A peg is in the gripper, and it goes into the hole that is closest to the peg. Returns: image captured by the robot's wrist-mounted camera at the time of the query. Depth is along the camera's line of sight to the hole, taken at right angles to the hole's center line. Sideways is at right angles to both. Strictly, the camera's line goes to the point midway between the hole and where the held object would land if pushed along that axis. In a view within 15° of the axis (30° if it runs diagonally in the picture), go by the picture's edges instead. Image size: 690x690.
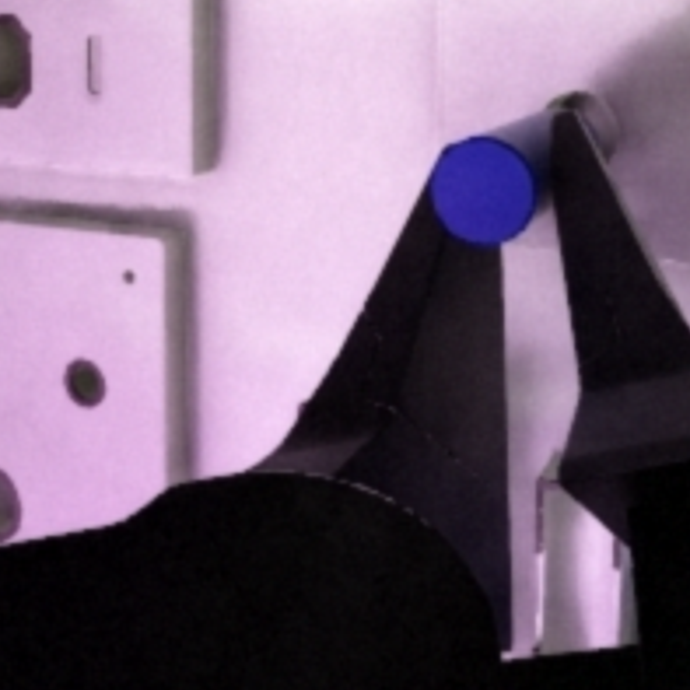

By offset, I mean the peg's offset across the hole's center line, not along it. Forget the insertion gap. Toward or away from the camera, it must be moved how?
Toward the camera
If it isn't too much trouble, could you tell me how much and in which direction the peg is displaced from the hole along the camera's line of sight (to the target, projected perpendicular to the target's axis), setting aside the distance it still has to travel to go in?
2.0 mm away from the camera
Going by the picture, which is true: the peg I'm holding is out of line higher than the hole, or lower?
lower
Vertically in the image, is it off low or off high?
Low
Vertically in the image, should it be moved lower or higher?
Higher
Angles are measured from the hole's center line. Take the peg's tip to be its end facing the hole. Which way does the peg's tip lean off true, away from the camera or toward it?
Away
